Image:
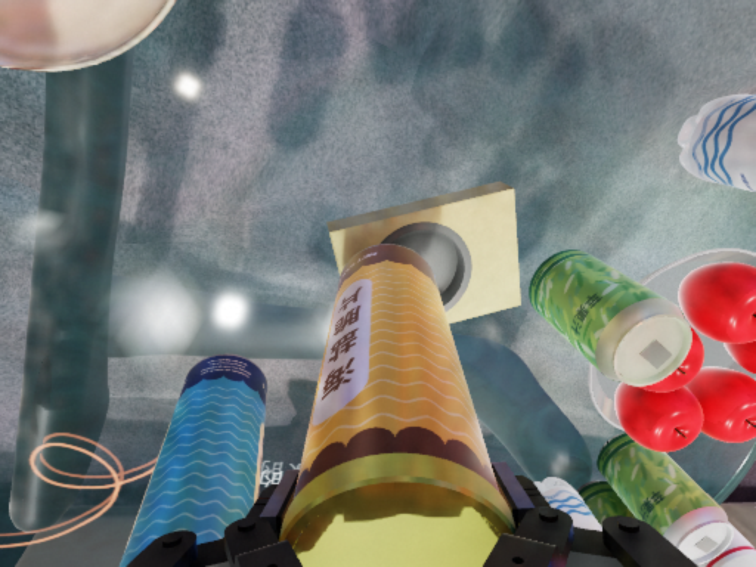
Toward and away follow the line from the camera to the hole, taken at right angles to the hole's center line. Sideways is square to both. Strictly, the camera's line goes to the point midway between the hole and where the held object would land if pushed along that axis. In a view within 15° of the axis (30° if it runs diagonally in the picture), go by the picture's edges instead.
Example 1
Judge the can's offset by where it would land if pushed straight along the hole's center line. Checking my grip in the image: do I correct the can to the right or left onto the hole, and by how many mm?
Right, 26.6 mm
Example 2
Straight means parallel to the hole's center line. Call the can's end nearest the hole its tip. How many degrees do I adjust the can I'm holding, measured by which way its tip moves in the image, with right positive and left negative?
-8°
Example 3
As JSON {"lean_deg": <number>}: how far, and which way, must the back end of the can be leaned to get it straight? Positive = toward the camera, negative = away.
{"lean_deg": -6}
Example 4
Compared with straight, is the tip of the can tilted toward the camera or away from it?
The tip is tilted 6° away from the camera.
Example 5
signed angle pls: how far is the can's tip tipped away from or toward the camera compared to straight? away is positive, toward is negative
+6°
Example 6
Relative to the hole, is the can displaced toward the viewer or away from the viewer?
Toward the viewer
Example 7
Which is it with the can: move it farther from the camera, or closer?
Move it farther from the camera, 17.8 mm.
